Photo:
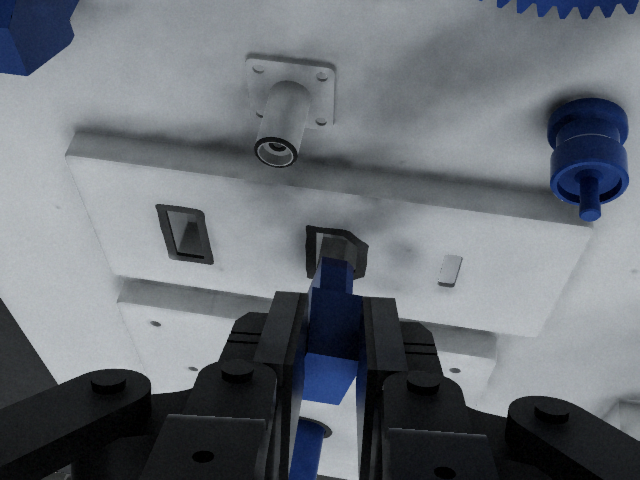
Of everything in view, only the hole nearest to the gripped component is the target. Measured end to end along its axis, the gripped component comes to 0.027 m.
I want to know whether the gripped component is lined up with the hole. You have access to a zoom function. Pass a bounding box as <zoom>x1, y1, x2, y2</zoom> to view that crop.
<zoom>210, 190, 420, 400</zoom>
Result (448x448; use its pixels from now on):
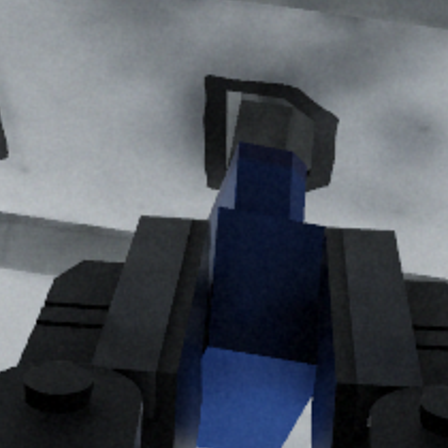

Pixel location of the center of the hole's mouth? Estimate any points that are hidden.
(268,143)

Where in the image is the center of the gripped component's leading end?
(256,190)

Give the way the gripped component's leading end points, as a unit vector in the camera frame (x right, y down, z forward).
[0.06, -0.79, 0.62]

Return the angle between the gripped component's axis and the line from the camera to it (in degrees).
55

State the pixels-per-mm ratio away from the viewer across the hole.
4.8

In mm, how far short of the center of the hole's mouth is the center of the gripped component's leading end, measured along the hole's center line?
6.6 mm

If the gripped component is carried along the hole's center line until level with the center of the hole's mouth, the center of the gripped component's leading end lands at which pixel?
(265,141)

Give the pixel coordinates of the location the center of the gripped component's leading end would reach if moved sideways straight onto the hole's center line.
(259,192)

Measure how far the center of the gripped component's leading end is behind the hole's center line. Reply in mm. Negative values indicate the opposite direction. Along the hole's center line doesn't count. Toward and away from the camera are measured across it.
-0.3

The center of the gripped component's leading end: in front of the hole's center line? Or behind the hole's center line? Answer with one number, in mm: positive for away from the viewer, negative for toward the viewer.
-0.3

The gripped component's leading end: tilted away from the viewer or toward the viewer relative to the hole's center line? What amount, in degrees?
4° away

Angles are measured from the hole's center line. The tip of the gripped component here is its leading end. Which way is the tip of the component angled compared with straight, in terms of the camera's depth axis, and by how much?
Away from the camera, 4°
